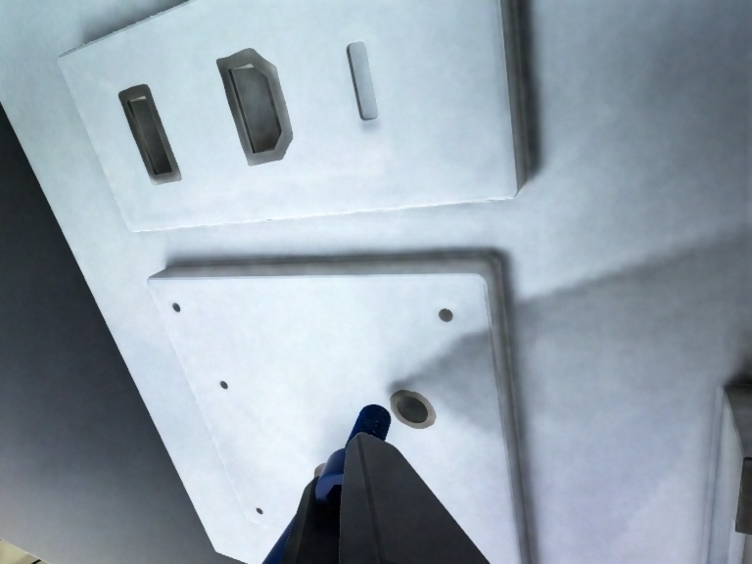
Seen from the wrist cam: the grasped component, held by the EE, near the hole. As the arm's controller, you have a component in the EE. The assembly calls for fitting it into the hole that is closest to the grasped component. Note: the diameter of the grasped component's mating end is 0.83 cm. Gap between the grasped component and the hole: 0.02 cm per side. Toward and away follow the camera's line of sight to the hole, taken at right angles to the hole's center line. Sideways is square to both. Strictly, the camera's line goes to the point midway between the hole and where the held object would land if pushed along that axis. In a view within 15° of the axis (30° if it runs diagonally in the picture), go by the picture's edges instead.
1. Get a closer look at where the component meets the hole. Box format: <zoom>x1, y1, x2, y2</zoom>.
<zoom>310, 350, 450, 490</zoom>
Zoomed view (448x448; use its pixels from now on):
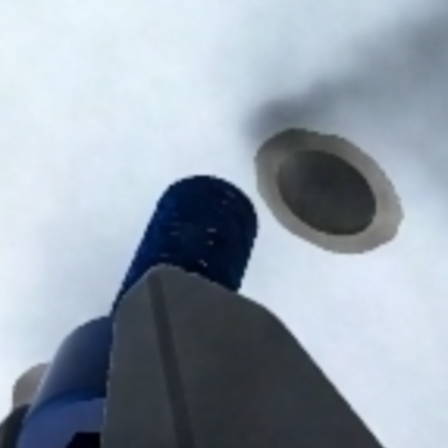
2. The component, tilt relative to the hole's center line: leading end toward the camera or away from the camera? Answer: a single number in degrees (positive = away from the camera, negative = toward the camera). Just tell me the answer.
14
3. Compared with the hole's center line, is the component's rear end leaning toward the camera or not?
yes
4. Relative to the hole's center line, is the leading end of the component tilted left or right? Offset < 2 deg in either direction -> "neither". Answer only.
left
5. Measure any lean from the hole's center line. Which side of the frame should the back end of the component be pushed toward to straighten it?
Left
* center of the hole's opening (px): (325, 193)
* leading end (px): (208, 216)
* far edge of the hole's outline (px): (306, 224)
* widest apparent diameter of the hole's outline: 109 px
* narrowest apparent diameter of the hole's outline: 75 px
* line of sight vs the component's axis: 36 deg
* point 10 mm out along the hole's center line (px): (279, 276)
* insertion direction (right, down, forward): [0.42, -0.42, 0.80]
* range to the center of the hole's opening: 12.7 cm
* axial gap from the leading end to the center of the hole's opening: 7.4 mm
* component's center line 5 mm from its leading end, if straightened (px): (180, 259)
